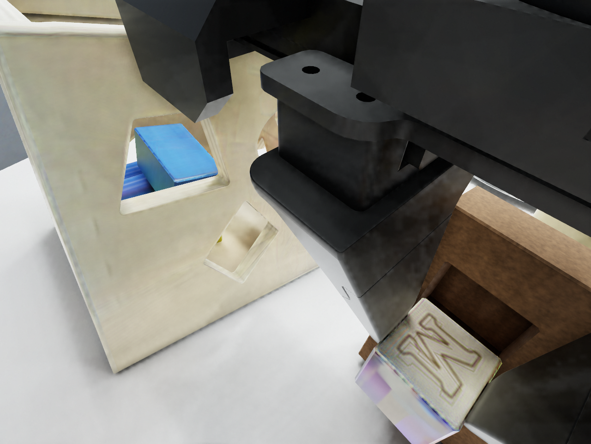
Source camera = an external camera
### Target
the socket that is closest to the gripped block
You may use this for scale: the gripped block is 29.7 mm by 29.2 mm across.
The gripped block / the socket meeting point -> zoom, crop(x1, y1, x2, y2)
crop(331, 184, 591, 444)
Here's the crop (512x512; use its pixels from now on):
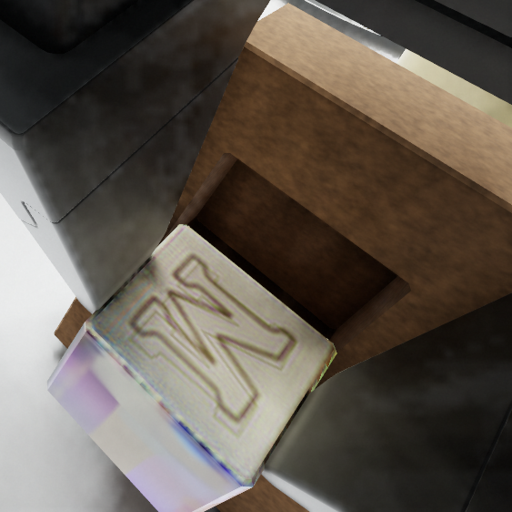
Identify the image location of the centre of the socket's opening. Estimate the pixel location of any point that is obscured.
(262, 268)
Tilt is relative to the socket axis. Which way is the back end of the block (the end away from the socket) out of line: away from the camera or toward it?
Away from the camera
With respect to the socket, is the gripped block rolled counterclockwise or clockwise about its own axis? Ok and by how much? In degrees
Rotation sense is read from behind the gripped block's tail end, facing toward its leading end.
1° clockwise
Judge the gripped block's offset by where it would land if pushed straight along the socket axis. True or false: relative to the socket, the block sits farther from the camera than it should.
True
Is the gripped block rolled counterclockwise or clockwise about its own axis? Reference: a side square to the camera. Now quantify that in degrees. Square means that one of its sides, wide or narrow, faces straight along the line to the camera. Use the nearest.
3° clockwise
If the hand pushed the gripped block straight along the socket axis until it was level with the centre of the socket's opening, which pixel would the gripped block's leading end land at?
(236, 299)
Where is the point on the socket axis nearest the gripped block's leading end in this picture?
(249, 283)
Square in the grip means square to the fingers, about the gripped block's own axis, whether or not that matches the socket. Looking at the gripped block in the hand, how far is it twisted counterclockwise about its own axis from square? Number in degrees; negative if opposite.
-1
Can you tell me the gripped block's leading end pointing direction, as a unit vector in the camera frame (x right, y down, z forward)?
[0.75, -0.43, 0.51]
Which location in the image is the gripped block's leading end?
(222, 314)
